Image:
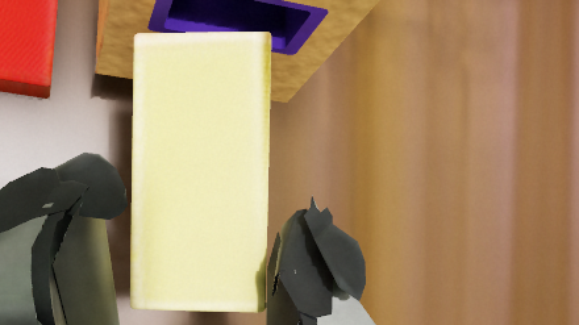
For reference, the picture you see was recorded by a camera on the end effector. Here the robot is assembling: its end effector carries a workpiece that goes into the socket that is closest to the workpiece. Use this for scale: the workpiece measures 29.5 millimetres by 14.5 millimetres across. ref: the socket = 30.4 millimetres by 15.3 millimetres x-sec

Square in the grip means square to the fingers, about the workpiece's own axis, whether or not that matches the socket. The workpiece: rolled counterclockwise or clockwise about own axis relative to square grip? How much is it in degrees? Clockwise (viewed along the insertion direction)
3° counterclockwise

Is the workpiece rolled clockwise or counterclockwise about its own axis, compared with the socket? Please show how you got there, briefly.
Across its leading end, its midline runs from [138, 44] to [269, 43]
Matched to the socket, that would run from [138, 36] to [265, 51]
So it's rolled about 19° counterclockwise
Answer: counterclockwise

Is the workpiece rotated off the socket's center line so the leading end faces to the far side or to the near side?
near side

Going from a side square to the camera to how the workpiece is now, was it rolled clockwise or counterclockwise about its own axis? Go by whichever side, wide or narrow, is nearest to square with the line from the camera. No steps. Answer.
counterclockwise

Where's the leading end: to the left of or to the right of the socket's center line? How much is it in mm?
7.1 mm left

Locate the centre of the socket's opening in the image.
[235, 20]

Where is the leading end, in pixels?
[203, 43]

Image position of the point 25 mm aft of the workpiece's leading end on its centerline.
[201, 155]

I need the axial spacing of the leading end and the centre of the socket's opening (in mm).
5.9

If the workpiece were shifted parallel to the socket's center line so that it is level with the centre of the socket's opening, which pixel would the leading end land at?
[204, 20]

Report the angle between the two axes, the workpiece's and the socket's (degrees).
11
